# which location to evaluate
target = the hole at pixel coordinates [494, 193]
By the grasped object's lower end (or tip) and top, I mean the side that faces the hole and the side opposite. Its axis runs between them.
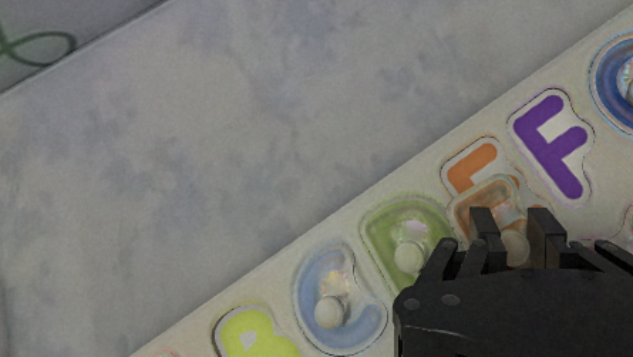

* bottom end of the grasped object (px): (506, 240)
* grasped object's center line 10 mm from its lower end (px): (512, 238)
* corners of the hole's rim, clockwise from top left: (432, 171), (489, 128), (563, 219), (501, 266)
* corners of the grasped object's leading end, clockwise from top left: (439, 207), (502, 167), (576, 274), (509, 322)
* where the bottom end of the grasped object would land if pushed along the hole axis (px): (507, 239)
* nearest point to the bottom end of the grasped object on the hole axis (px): (492, 191)
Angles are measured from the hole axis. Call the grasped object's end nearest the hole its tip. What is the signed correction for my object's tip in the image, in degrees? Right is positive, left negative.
15°
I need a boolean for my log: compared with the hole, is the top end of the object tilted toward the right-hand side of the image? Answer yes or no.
yes
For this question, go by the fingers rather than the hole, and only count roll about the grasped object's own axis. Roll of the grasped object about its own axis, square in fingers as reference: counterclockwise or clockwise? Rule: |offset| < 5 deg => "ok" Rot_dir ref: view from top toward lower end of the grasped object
counterclockwise
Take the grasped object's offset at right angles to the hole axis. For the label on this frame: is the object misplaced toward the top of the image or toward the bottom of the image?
Bottom
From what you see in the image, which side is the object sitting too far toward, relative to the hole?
The right
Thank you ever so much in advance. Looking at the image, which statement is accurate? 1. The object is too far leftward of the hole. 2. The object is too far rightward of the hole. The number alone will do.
2
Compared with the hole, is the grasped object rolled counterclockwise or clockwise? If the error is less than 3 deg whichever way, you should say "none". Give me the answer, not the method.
clockwise
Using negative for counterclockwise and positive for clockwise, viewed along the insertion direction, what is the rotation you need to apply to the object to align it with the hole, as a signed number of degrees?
-4°
